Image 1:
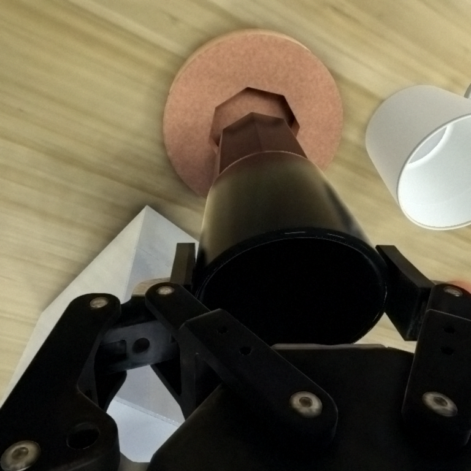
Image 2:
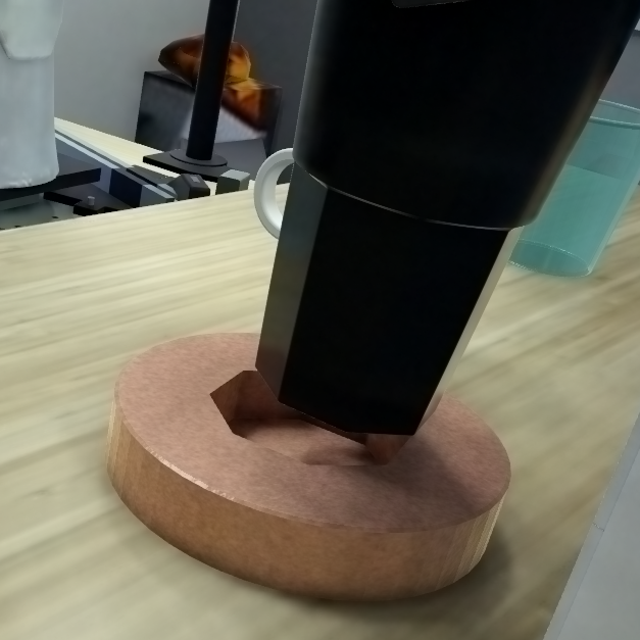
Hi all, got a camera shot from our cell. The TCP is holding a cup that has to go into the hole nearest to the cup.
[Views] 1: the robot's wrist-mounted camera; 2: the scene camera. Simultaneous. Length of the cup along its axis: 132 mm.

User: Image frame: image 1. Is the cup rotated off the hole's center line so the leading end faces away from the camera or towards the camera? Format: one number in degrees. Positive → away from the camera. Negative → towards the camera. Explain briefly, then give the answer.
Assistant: If it were straight, the cup would be seen about 25° from end-on
It's seen about 27° from end-on
Its tail end leans 27 - 25 = 2° away from the camera, so its leading end points towards the camera
Final answer: -2
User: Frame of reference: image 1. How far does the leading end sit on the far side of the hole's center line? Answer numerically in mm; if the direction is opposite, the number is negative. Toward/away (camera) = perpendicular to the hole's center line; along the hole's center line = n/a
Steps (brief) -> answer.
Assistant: Image 1: leading end at (256, 151), hole at (253, 134)
Image 2: leading end at (344, 389), hole at (309, 414)
Let g be the gap along the axis, d the offset away from image 1's camera, and s the offset to the right in image 1
s ≈ -0.9 mm
In image 1 it looks 11.1 mm out along the axis: 0.38 g + 0.93 d = 11.1
In image 2 it looks 9.5 mm out along the axis: 0.9 g + 0.09 d + 0.43 s = 9.5
Solving: g = 10.2 mm, d = 7.8 mm
Final answer: 7.8
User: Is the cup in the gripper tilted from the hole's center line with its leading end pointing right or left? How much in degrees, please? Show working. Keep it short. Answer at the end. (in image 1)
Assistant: Leading end at (256, 151)
50 mm back along its center line: (265, 193)
If it were straight, that would be at (266, 189)
The difference has a component of 1.5 px left
At about 1.85 px/mm, that's 1.5 / 1.85 = 0.8 mm
Its tail end leans asin(0.8 / 50) = 1° that way, so its leading end points right
Final answer: 1° right
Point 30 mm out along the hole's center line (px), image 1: (258, 153)
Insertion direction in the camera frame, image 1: [-0.06, -0.59, 0.81]
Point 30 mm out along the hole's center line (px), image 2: (332, 322)
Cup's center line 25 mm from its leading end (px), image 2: (369, 312)
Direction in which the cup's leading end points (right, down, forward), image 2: [-0.18, 0.86, 0.47]
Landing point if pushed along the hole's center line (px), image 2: (335, 419)
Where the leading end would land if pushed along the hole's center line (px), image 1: (255, 145)
